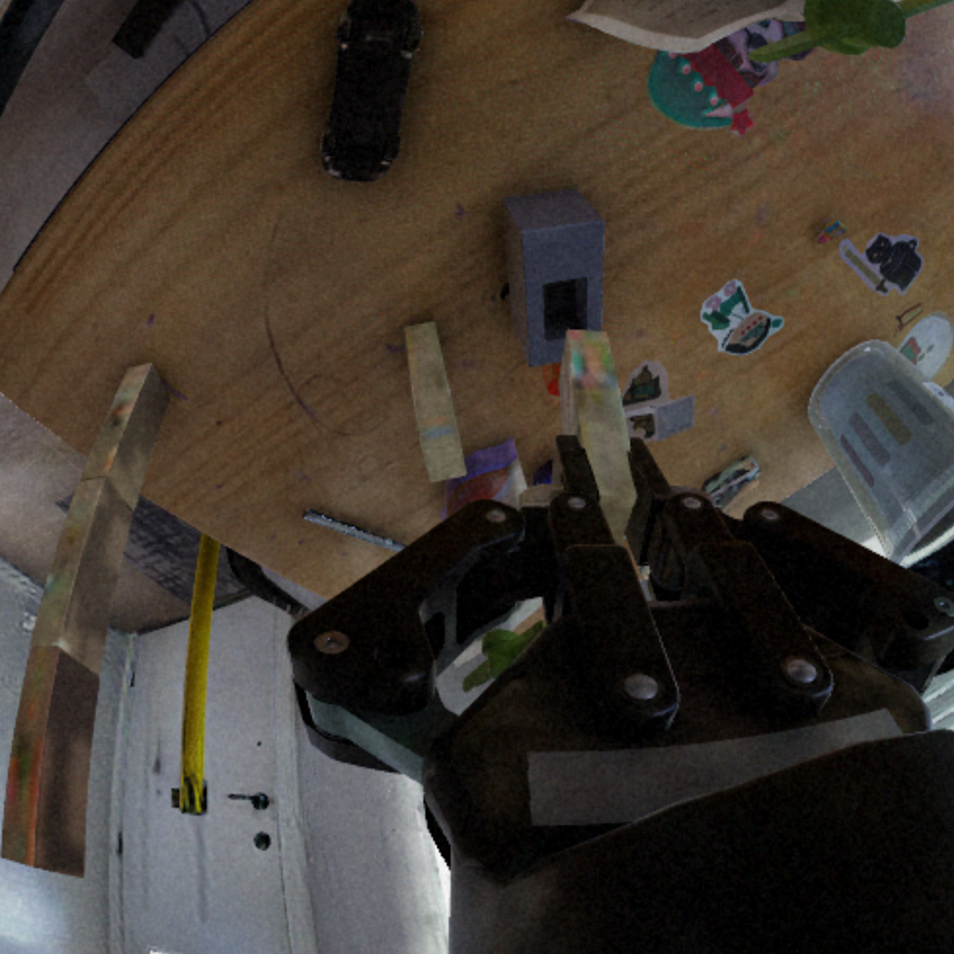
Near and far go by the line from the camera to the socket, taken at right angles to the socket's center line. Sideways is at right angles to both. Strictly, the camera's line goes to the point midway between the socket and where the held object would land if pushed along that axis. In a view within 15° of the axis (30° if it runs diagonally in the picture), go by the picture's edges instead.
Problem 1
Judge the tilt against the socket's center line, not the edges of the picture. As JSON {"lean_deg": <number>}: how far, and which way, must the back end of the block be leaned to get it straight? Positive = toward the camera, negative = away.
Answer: {"lean_deg": -6}

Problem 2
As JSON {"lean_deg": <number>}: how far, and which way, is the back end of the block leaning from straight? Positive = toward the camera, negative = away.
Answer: {"lean_deg": 6}

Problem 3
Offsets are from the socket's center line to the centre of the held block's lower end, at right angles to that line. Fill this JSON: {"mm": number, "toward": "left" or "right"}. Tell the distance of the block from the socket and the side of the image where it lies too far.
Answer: {"mm": 3.3, "toward": "left"}

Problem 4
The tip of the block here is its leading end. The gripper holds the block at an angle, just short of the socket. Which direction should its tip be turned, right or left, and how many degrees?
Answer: Left, 11 degrees

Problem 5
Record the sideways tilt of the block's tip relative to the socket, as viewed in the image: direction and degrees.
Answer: Right, 11°

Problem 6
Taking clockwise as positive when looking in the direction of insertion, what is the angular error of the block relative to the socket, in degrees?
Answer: 8°

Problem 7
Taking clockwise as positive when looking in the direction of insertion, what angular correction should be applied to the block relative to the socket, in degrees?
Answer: -8°

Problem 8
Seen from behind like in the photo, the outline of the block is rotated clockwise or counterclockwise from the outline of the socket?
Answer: clockwise
